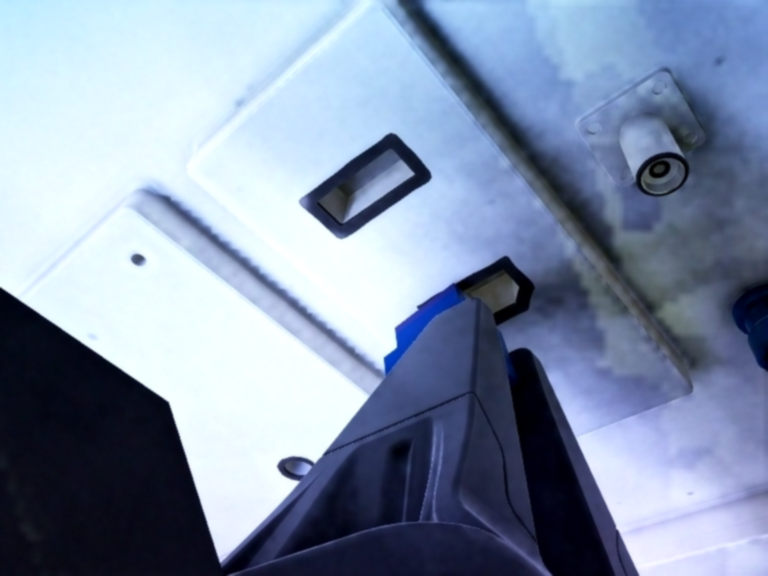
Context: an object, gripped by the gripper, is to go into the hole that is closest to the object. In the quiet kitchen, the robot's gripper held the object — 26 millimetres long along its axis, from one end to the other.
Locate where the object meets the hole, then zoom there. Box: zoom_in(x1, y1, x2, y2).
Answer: zoom_in(330, 170, 600, 440)
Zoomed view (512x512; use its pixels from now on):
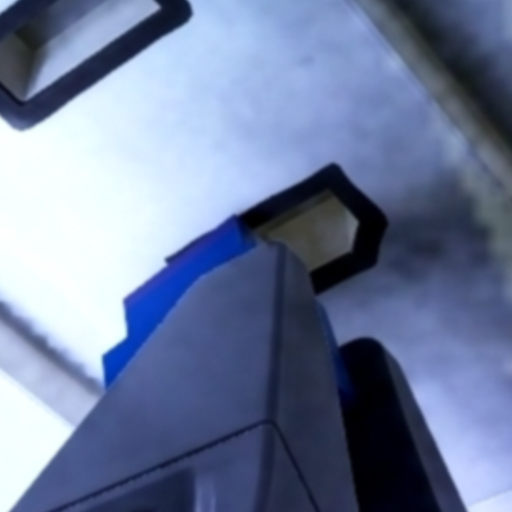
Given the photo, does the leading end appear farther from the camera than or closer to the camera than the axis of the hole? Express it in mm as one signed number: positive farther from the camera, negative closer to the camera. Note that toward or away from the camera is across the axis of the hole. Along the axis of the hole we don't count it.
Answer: 1
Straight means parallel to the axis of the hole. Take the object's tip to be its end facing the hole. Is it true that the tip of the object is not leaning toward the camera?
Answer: Yes
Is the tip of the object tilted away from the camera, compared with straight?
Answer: Yes
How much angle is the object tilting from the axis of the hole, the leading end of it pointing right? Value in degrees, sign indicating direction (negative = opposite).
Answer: -9
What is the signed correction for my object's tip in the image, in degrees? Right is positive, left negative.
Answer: 9°
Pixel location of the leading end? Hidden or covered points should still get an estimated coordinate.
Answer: (200, 277)
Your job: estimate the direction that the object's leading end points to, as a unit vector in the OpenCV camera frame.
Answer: [-0.06, -0.54, 0.84]
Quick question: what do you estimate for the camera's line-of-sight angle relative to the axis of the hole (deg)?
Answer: 43 deg
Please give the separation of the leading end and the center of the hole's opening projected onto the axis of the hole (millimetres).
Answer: 3 mm
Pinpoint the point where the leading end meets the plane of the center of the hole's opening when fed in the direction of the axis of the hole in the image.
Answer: (200, 259)
